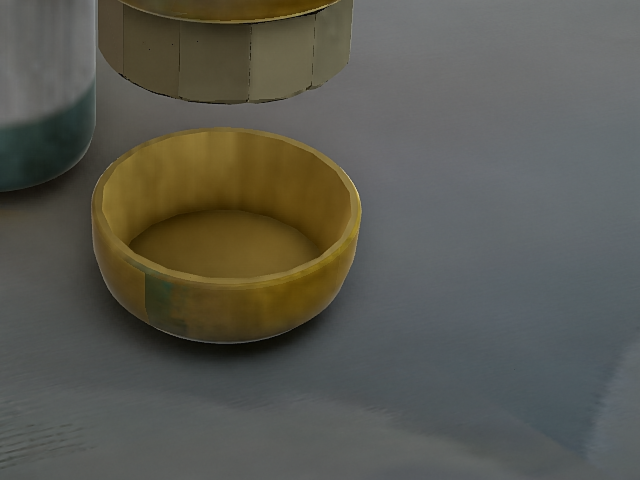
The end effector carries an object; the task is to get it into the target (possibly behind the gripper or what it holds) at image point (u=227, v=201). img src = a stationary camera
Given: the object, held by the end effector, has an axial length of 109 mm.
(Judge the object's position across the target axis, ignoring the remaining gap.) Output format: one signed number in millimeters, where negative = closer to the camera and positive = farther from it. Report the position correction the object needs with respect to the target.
-3
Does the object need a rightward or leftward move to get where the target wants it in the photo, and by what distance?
Rightward, 2 mm
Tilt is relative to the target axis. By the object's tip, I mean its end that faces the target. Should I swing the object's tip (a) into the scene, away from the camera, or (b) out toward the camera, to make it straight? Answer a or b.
a
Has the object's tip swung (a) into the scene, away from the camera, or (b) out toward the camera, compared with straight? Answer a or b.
b
